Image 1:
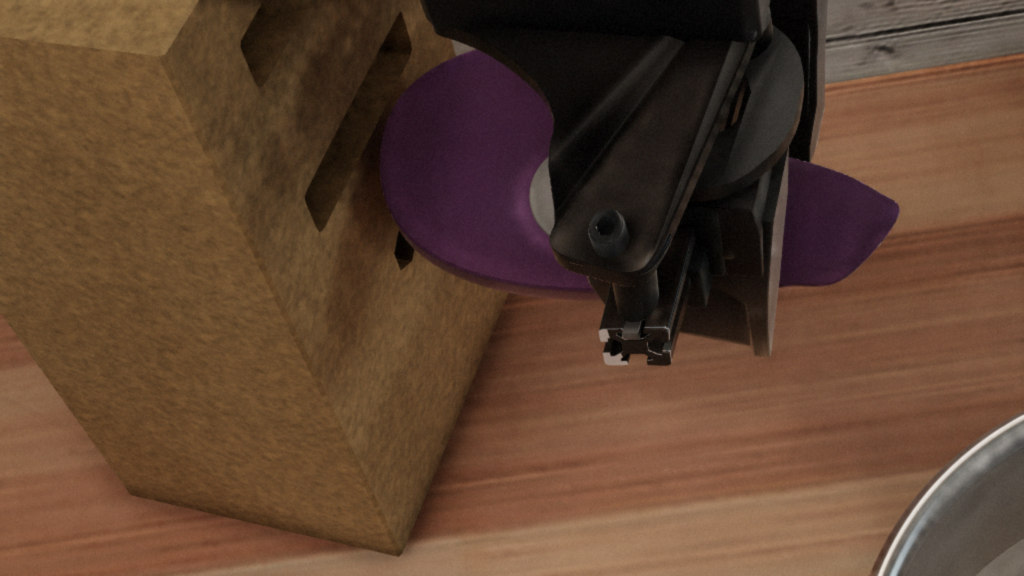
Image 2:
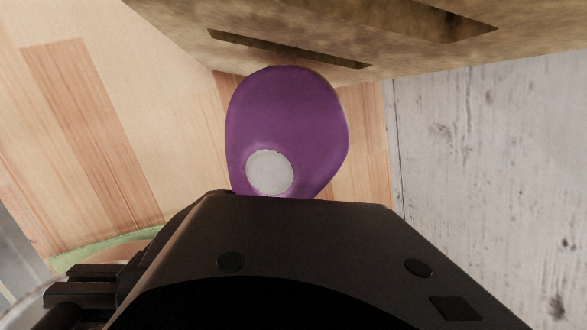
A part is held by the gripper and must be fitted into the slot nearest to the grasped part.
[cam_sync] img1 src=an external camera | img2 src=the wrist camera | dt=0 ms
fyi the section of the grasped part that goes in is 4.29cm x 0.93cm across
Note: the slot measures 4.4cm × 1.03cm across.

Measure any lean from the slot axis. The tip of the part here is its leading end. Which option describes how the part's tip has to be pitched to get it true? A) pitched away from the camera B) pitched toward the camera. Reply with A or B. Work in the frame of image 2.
A
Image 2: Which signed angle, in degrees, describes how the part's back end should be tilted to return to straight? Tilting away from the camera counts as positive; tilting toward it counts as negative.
-10°
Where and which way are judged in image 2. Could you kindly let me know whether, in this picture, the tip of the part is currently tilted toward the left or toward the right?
The tip is tilted toward the left.
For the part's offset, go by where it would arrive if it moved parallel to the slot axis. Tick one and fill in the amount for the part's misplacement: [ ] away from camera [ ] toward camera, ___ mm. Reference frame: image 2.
Away from camera, 7.2 mm
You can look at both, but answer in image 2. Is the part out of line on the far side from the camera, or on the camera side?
On the far side from the camera, 7.2 mm.
